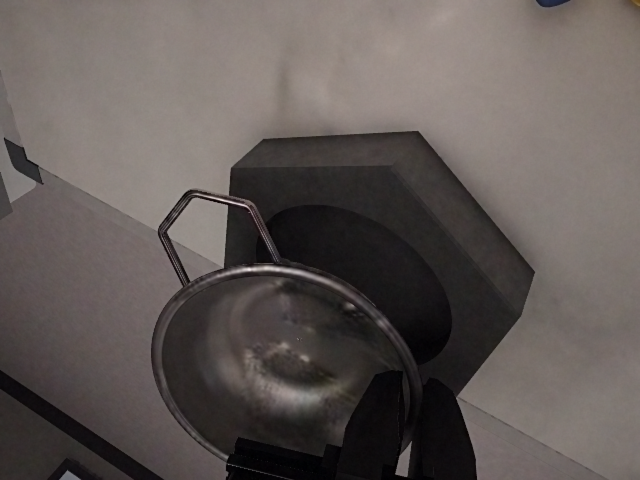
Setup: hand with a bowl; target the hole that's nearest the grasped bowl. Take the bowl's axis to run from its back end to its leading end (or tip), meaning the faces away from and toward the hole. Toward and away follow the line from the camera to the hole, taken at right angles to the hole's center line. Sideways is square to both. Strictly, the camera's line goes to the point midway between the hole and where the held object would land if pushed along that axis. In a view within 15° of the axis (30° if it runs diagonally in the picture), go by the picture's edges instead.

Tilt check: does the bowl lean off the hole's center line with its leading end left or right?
left
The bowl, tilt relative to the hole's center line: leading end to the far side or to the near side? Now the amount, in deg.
20° to the far side
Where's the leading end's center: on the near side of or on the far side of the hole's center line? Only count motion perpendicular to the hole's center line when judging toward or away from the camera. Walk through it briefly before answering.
Leading end at [300, 338], hole at [346, 293]
Gap along the axis ≈ 21.7 mm
Pushed straight in, it lands at [325, 302]
Its miss has a component of 18.9 px to the far side
Scale that way ≈ 1.44 px/mm
Offset = 18.9 / 1.44 = 13.1 mm
Answer: far side
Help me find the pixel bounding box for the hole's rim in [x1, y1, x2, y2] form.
[256, 204, 451, 369]
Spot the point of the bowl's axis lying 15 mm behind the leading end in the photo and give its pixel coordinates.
[290, 362]
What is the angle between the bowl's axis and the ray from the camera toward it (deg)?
39
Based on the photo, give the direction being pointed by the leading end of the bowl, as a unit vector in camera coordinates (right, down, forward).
[0.20, -0.44, 0.88]
